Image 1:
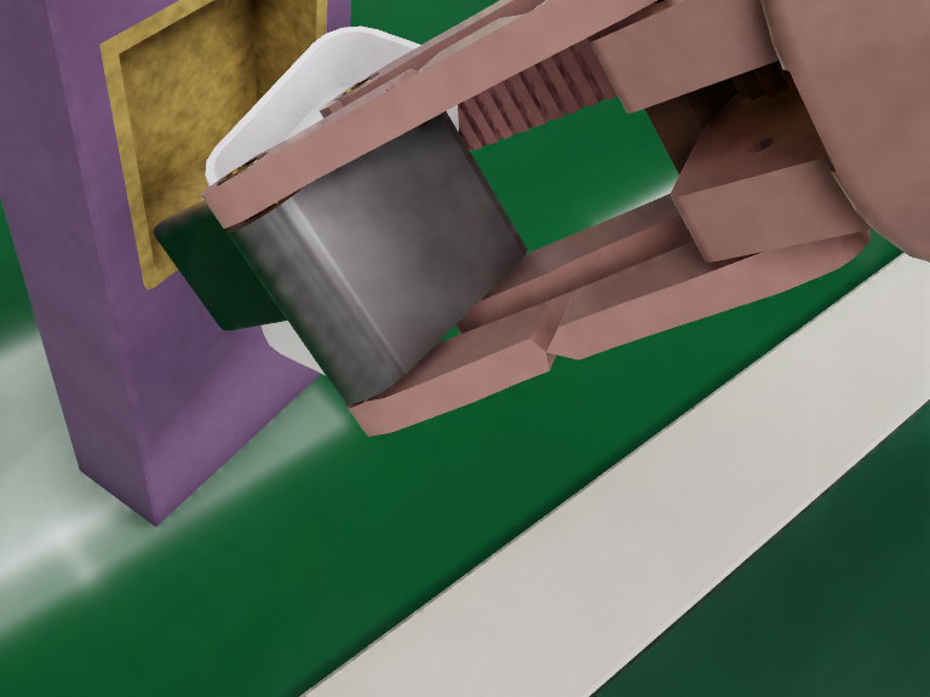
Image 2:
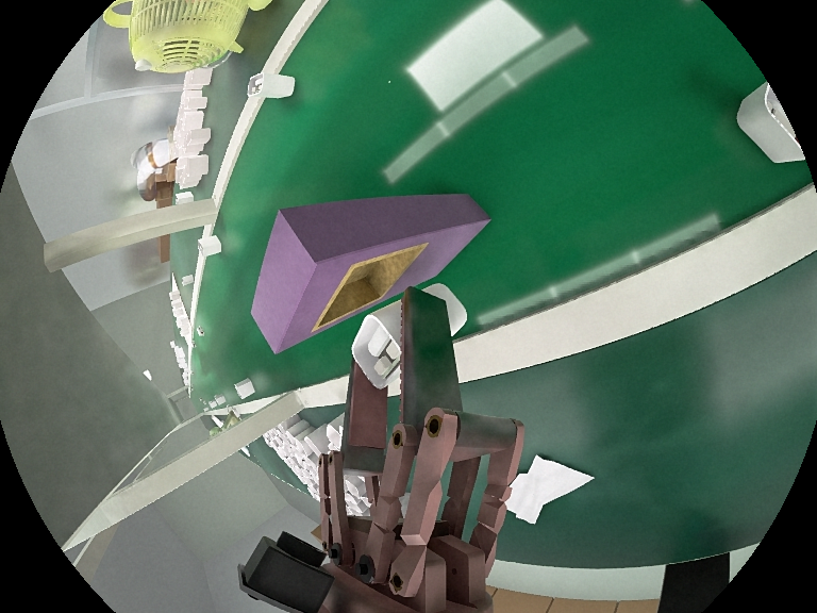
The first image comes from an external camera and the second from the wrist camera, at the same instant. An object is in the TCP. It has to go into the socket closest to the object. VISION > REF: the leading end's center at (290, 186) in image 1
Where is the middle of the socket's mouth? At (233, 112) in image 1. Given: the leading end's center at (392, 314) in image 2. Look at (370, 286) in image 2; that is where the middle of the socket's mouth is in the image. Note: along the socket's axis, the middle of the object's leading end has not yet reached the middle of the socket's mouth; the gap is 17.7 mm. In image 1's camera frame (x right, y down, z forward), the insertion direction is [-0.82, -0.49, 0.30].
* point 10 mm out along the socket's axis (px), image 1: (274, 135)
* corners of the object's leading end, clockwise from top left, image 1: (326, 28), (359, 203), (257, 329), (198, 164)
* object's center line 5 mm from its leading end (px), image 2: (398, 322)
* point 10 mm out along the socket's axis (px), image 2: (382, 301)
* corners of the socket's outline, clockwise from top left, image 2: (354, 268), (423, 246), (380, 297), (317, 327)
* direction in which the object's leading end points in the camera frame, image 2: [-0.60, -0.75, 0.26]
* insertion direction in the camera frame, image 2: [-0.61, -0.78, 0.14]
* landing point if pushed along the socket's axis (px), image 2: (372, 288)
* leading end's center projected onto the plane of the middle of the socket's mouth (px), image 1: (218, 144)
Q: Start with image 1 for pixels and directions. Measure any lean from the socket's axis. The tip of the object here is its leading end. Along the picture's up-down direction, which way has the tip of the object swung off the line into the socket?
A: Downward
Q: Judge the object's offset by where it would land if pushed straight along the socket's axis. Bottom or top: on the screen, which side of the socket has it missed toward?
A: bottom
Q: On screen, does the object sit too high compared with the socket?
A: No
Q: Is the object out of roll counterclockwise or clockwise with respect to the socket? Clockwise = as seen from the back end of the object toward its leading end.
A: counterclockwise
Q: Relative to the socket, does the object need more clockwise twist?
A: Yes.
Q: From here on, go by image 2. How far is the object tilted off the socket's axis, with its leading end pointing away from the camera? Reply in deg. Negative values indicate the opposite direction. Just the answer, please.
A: 7
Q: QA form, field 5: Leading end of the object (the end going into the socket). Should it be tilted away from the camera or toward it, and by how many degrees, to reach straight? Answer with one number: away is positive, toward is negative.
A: -7°
